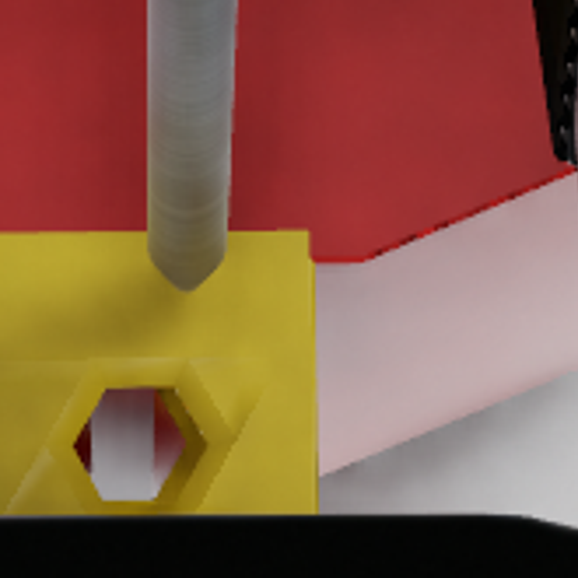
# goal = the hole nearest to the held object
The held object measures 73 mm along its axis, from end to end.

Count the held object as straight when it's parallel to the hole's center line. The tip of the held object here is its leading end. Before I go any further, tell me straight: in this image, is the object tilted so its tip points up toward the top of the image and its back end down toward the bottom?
No
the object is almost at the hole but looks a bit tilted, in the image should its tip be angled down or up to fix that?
its tip should be angled up.
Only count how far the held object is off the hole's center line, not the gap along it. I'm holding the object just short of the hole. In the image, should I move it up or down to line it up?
down
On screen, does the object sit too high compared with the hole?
Yes
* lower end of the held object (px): (186, 280)
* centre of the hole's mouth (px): (139, 441)
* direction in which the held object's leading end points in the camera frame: [-0.03, 0.50, 0.87]
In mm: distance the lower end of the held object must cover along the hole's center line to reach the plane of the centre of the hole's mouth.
Unclear from nearly end-on: probably 0 to 8 mm. A look from the side would settle it.
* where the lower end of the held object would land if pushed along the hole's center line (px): (185, 286)
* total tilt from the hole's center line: 10.1 degrees
